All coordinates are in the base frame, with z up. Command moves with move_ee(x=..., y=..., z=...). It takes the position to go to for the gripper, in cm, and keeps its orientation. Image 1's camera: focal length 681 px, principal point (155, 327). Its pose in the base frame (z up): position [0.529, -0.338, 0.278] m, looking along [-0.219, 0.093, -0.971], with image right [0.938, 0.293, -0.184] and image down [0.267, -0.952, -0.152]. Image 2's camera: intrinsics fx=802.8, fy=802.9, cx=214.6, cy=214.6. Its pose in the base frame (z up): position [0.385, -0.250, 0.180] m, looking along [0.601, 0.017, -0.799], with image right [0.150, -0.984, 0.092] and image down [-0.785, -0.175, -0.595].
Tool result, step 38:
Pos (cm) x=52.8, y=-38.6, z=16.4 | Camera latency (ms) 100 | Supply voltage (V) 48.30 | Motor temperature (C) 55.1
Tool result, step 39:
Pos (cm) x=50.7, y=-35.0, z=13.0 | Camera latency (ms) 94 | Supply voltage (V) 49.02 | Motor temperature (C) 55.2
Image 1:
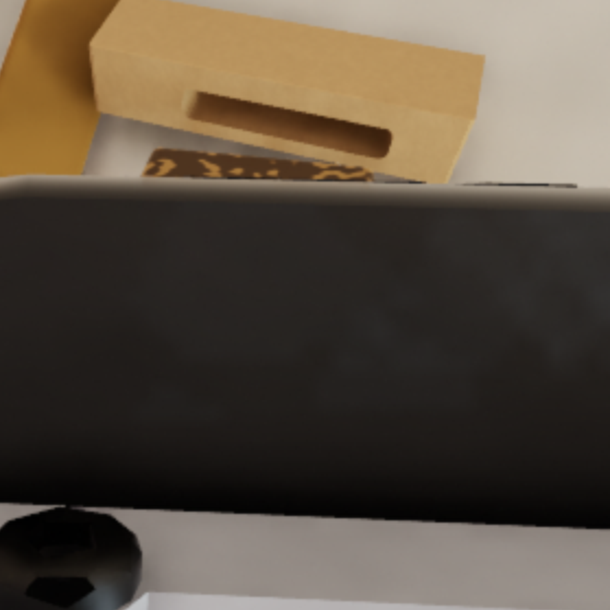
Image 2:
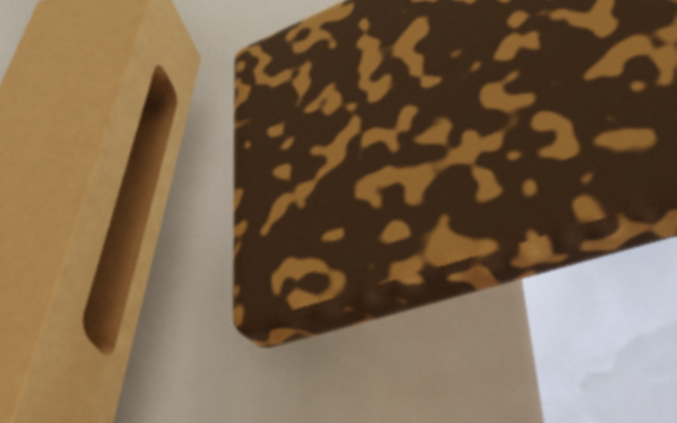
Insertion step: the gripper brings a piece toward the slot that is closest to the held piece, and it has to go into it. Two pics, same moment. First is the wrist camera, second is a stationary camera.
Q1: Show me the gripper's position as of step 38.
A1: x=52.8, y=-38.6, z=16.4
